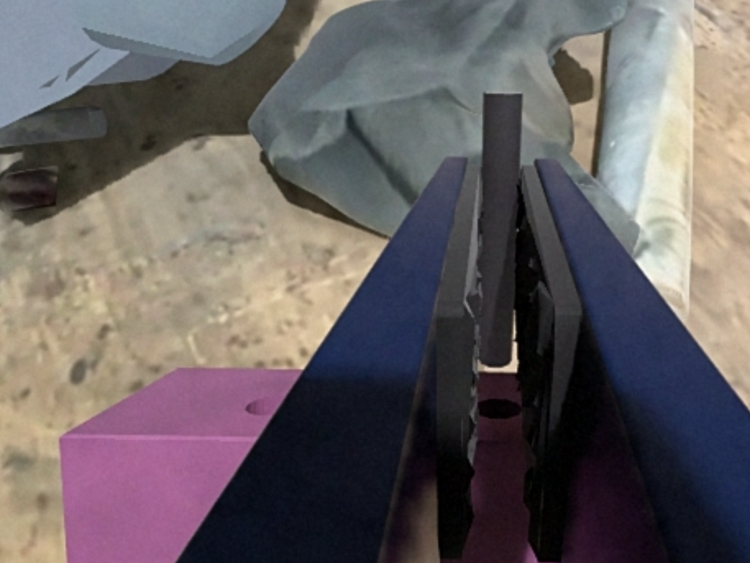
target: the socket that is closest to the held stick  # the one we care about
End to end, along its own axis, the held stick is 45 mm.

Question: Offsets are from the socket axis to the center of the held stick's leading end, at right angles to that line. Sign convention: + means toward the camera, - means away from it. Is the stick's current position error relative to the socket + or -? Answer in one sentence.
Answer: The error is +.
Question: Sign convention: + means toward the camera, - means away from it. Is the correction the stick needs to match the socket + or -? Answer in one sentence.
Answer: The correction is -.
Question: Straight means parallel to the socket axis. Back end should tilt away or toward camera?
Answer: away
